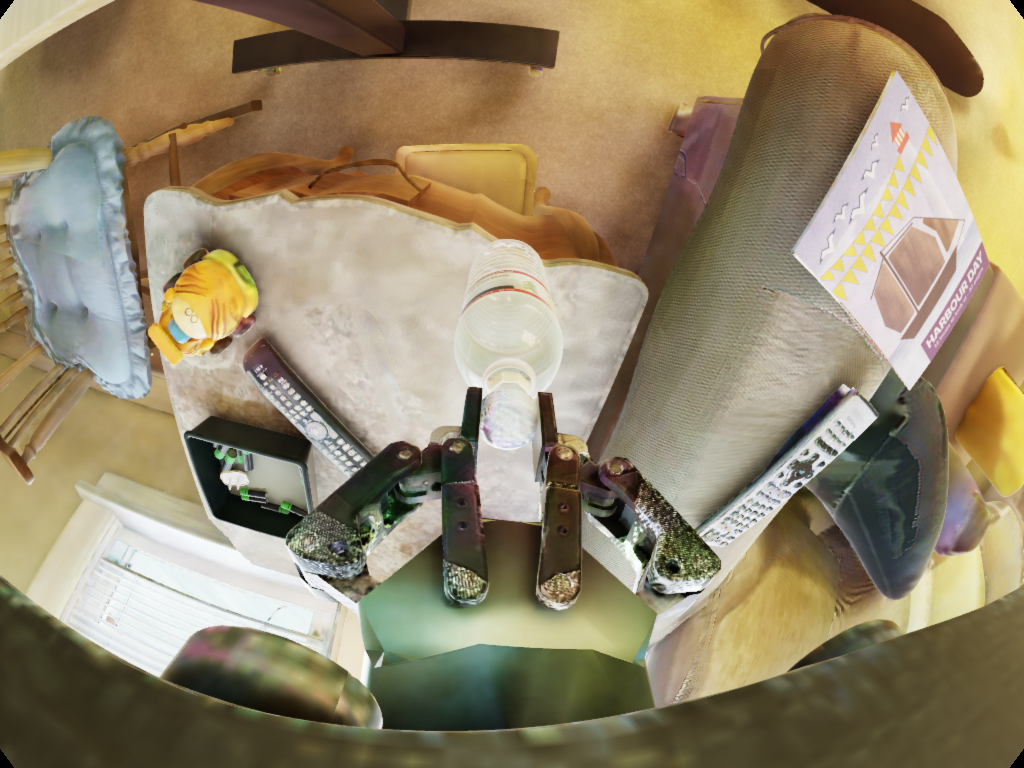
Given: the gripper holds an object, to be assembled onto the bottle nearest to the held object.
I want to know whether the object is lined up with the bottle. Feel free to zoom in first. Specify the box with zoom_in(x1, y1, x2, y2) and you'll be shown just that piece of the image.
zoom_in(440, 330, 570, 460)
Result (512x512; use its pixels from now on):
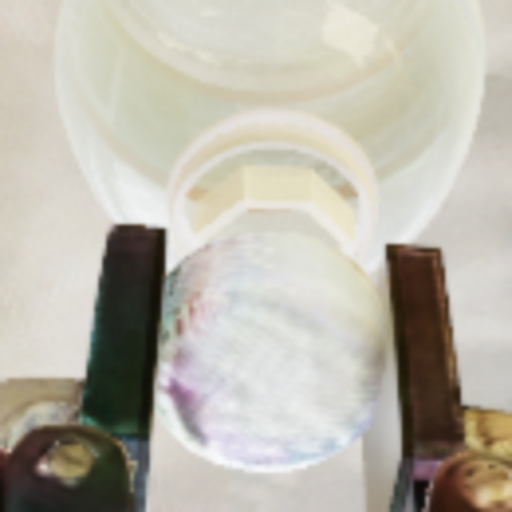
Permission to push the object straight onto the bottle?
Not yet. Move the object 6 mm away from the camera. Then slide it straight on.
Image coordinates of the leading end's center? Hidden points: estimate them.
(267, 327)
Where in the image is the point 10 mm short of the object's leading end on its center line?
(267, 383)
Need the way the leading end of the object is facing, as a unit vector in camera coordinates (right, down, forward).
[-0.01, -0.55, 0.84]
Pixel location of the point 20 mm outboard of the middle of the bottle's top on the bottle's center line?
(274, 369)
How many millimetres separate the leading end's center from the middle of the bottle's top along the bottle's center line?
20 mm
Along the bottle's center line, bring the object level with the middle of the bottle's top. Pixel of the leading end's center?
(266, 228)
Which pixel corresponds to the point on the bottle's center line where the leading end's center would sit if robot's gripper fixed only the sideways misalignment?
(274, 368)
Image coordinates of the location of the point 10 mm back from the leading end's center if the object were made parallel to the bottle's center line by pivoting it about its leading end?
(267, 384)
